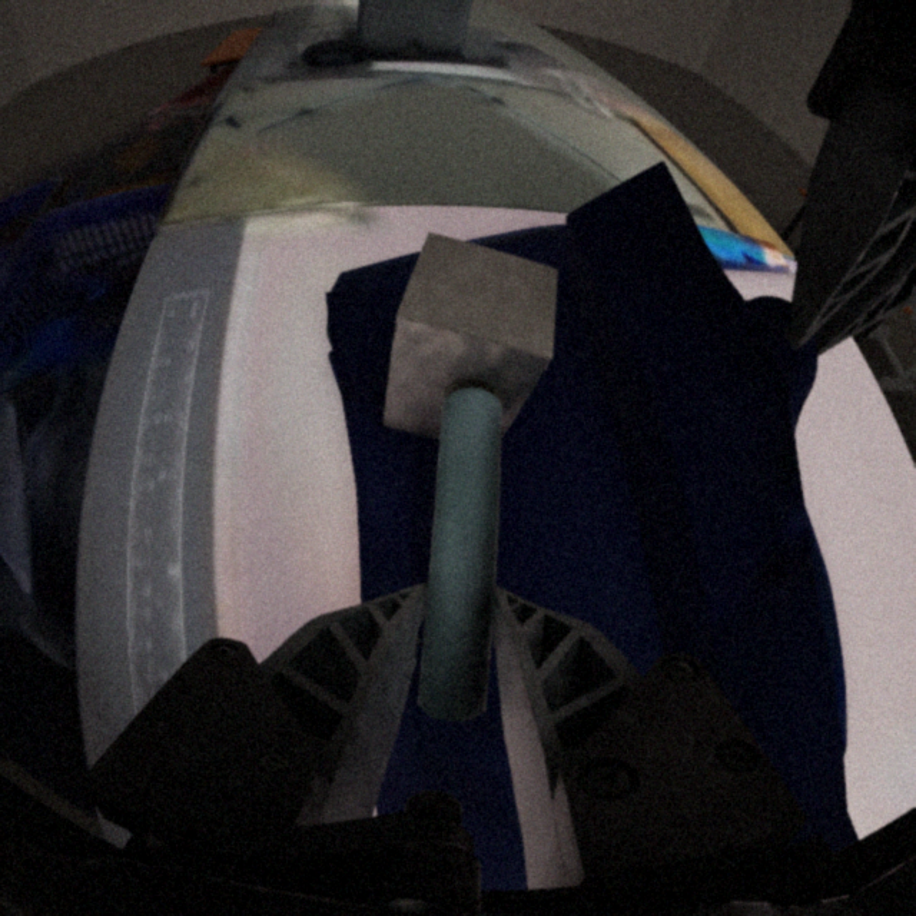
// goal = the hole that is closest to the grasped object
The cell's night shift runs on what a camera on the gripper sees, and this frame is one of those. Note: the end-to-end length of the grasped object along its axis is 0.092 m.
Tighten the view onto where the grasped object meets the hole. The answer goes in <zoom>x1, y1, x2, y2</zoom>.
<zoom>280, 320, 570, 610</zoom>
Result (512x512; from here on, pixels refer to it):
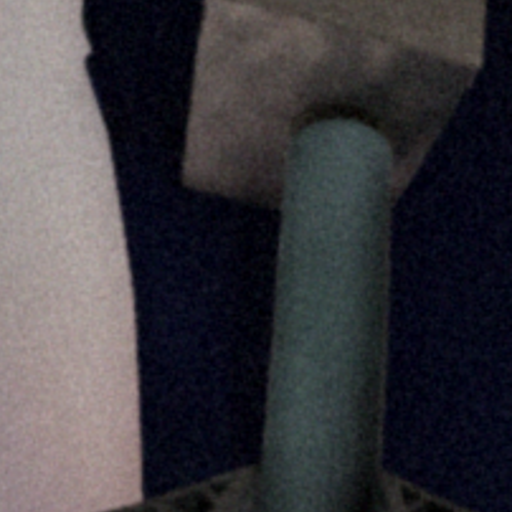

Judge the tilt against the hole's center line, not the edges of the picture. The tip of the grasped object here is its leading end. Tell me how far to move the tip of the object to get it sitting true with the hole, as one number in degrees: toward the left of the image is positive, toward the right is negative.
-7°

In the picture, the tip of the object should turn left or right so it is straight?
right

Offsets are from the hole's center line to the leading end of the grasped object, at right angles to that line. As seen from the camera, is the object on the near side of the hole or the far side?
near

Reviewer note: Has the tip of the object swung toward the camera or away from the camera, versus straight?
The tip has swung 6° toward the camera.

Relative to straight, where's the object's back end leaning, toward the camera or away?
It's leaning away from the camera.
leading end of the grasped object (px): (340, 134)
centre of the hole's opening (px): (341, 135)
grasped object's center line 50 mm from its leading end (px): (321, 428)
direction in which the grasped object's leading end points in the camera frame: [0.07, -0.94, 0.34]
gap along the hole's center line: 1.3 mm
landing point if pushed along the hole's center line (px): (341, 128)
